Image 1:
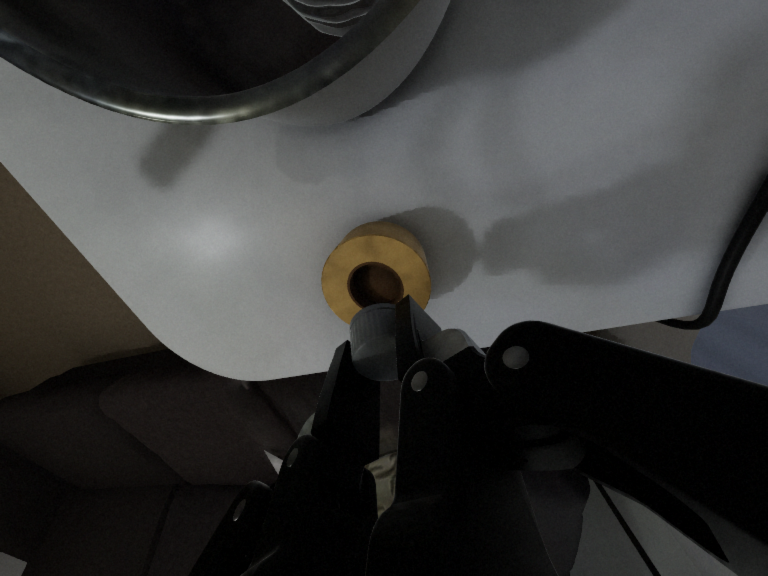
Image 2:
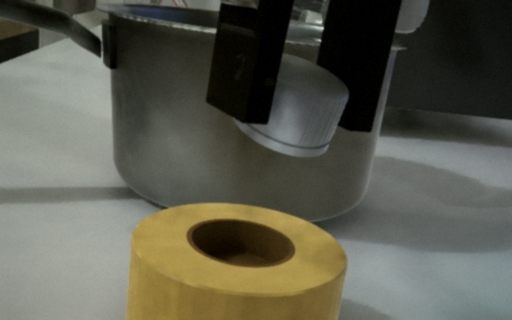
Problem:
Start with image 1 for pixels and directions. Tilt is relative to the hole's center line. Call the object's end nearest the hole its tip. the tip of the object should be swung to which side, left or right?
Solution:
right
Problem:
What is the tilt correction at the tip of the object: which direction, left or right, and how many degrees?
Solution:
Right, 15°
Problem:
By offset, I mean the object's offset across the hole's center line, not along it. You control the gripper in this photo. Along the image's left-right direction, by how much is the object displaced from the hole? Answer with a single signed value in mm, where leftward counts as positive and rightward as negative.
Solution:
-7 mm
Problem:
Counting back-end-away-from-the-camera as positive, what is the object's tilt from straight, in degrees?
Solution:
9 degrees
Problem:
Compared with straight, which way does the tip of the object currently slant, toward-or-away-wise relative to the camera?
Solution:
Toward the camera
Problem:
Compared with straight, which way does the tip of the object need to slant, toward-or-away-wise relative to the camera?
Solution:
Away from the camera
